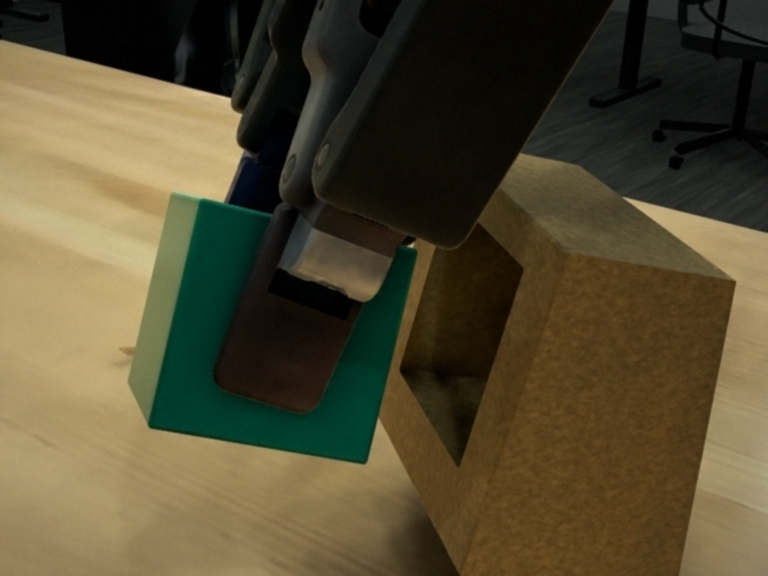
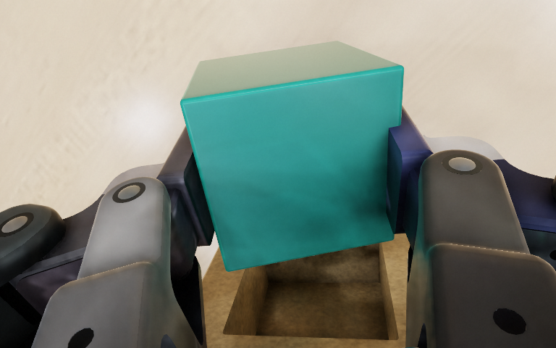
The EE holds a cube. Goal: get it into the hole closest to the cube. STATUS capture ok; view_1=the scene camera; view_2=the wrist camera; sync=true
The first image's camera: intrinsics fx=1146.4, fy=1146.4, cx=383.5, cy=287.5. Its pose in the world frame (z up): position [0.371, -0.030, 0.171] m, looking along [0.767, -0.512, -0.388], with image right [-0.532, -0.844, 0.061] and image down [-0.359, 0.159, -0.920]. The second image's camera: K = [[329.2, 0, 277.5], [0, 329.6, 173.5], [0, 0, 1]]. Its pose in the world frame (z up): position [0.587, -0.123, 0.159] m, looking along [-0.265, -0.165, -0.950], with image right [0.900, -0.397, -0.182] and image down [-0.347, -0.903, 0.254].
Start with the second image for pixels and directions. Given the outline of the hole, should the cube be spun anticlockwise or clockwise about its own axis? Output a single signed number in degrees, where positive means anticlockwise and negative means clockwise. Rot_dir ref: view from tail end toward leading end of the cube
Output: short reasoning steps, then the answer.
Across its leading end, its midline runs from (226, 221) to (364, 196)
Matched to the hole, that would run from (229, 209) to (369, 208)
So it's rolled about 16° anticlockwise
=> -16
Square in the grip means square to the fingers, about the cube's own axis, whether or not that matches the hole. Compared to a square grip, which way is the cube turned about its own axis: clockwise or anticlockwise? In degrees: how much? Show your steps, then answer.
Across its leading end, its midline runs from (226, 221) to (364, 196)
Square in the fingers, that would run from (227, 213) to (368, 203)
So it's rolled about 10° anticlockwise
=> Anticlockwise, 10°
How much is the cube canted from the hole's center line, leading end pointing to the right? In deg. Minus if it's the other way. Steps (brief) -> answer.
Leading end at (296, 208)
30 mm back along its center line: (286, 118)
If it were straight, that would be at (282, 116)
The difference has a component of 3.3 px to the right
At about 3.65 px/mm, that's 3.3 / 3.65 = 0.9 mm
Its tail end leans asin(0.9 / 30) = 2° that way, so its leading end points to the left
=> -2
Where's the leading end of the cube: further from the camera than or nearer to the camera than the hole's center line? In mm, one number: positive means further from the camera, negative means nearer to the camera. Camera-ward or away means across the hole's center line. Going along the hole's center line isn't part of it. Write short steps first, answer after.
The second image: leading end at (296, 208), hole at (312, 273)
The first image: leading end at (362, 341), hole at (454, 325)
Let g be the gap along the axis, d the offset away from the second image's camera, and s the offset to the right in the second image
s ≈ -2.0 mm
In the second image it looks 19.9 mm out along the axis: 0.74 g + 0.68 d + 0.01 s = 19.9
In the first image it looks 6.3 mm across the axis (down is positive): 0.98 d - 0.2 s = 6.3
Solving: g = 21.4 mm, d = 6.0 mm
=> 6.0
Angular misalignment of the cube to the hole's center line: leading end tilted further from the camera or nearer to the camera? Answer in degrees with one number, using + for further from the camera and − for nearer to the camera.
4
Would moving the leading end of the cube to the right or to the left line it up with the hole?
Right
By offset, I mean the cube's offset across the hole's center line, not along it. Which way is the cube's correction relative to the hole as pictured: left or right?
Right
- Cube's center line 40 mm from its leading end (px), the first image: (182, 304)
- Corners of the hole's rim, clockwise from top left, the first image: (451, 193), (524, 268), (458, 470), (398, 370)
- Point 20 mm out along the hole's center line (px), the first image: (371, 313)
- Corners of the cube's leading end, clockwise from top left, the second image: (226, 185), (343, 165), (396, 242), (225, 273)
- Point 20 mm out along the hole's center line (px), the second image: (304, 222)
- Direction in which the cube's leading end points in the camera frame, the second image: [0.12, 0.87, 0.48]
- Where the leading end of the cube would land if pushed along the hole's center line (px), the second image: (304, 262)
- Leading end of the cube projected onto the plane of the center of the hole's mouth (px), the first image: (451, 353)
